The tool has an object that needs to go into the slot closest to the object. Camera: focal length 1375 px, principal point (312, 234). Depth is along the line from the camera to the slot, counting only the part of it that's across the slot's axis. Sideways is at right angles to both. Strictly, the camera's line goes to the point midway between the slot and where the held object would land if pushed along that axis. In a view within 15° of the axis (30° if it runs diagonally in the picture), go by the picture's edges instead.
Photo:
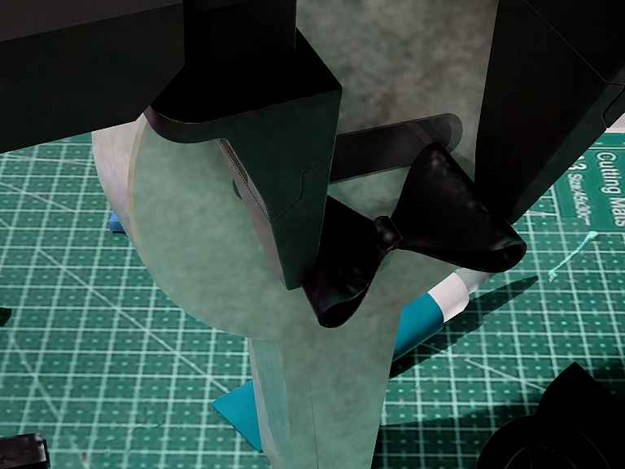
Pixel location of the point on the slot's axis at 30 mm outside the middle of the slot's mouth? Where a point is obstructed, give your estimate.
(416, 230)

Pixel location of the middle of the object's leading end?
(354, 172)

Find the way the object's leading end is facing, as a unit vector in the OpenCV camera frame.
[-0.41, -0.70, 0.59]

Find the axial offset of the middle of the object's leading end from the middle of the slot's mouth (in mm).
1 mm

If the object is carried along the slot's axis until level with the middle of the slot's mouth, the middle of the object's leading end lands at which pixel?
(352, 169)

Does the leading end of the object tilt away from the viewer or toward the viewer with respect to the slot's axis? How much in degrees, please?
toward, 10.4 degrees

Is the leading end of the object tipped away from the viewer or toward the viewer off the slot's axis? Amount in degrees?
toward, 10.4 degrees

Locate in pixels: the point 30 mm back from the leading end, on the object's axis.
(417, 272)

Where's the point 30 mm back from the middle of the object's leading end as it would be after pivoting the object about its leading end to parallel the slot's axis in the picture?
(419, 249)

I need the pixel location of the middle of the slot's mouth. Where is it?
(351, 155)

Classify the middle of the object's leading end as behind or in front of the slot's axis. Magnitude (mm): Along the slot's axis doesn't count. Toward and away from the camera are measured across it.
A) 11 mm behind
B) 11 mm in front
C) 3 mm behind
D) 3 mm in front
C
